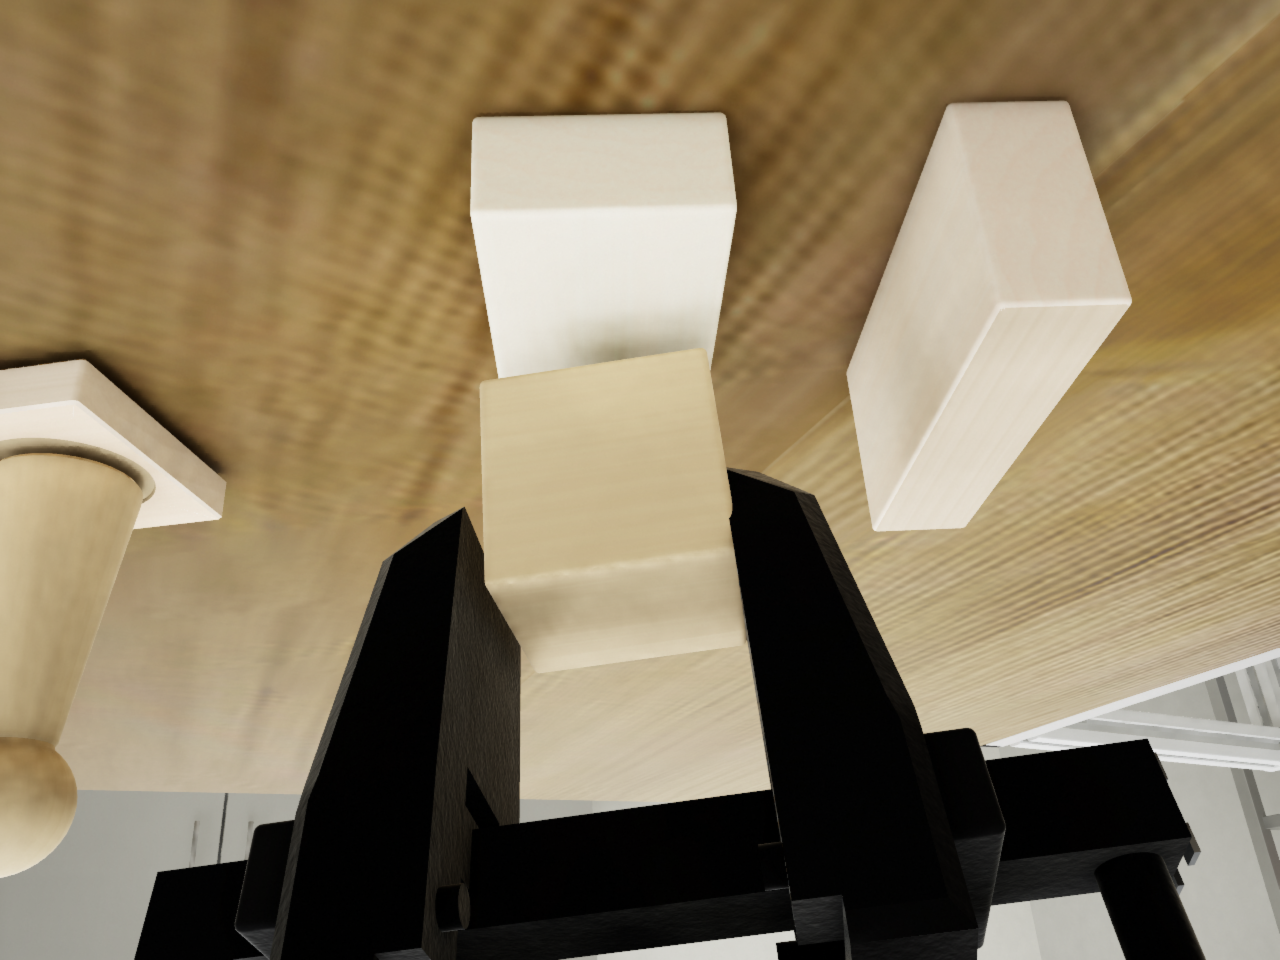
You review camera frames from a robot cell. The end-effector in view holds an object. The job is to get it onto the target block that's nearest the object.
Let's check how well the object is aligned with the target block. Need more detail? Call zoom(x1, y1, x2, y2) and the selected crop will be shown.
zoom(240, 70, 900, 730)
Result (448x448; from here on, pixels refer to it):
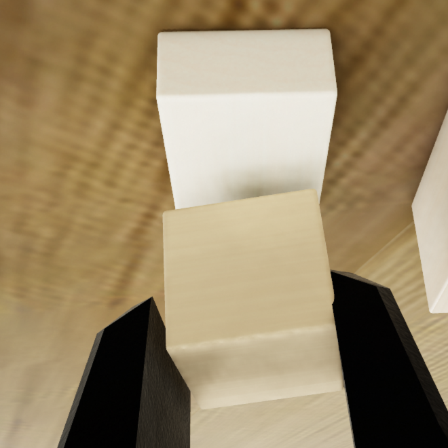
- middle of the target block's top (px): (247, 196)
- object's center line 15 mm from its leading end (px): (256, 308)
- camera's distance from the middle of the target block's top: 14.5 cm
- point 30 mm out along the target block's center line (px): (254, 334)
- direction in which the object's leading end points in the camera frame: [-0.10, -0.85, 0.51]
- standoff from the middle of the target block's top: 10.4 mm
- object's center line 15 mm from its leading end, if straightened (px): (252, 311)
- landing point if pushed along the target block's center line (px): (247, 196)
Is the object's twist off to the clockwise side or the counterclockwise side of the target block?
counterclockwise
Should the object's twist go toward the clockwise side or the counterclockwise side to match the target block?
clockwise
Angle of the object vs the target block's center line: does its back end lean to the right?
yes
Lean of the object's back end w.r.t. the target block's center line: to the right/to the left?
right
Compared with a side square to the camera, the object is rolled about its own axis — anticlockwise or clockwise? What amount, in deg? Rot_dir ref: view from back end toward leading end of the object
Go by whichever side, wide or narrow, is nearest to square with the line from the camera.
anticlockwise, 4.9°
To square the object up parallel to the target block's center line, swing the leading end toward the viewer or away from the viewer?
toward
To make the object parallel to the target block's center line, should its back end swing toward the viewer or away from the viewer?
away
